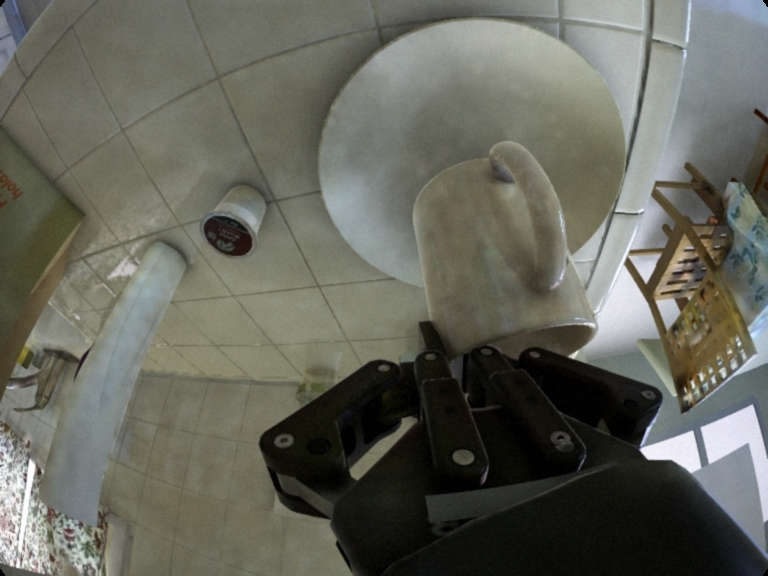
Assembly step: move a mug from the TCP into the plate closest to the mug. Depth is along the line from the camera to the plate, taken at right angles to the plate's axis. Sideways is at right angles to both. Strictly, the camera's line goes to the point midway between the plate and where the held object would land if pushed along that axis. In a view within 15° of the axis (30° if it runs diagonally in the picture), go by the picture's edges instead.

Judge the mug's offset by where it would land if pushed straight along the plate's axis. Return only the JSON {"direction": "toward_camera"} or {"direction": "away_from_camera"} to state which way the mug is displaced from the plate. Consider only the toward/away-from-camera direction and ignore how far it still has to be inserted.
{"direction": "away_from_camera"}

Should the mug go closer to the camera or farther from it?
Closer

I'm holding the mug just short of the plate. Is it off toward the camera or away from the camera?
It's off away from the camera.

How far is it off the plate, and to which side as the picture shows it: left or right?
8.1 mm to the left

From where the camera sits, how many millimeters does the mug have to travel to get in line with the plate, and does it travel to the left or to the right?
8.1 mm, to the right

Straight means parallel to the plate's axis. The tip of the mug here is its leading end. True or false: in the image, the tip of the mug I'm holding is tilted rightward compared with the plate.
False

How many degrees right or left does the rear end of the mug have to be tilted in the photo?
2.8° left.

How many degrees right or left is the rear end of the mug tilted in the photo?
2.8° right.

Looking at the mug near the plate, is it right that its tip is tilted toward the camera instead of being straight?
Yes
